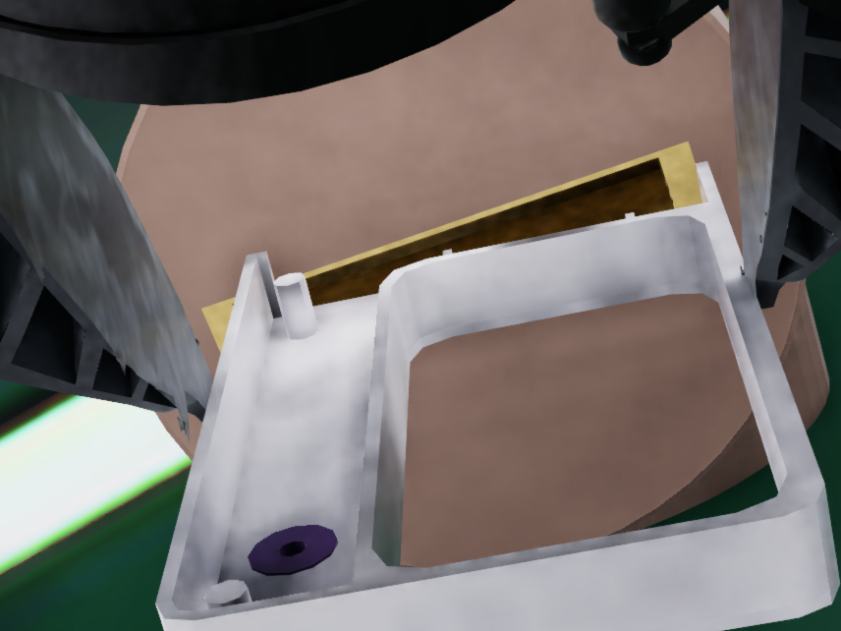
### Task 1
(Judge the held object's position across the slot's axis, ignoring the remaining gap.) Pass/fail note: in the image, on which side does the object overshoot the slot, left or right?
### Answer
Right

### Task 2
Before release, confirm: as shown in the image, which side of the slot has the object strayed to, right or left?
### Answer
Right

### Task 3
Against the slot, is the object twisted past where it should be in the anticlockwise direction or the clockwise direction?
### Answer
clockwise

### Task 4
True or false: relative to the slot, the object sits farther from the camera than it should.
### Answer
False

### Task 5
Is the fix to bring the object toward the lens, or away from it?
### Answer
Away from the lens, 8.3 mm.

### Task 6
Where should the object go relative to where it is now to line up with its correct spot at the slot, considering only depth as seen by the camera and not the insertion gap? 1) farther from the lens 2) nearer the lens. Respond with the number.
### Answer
1
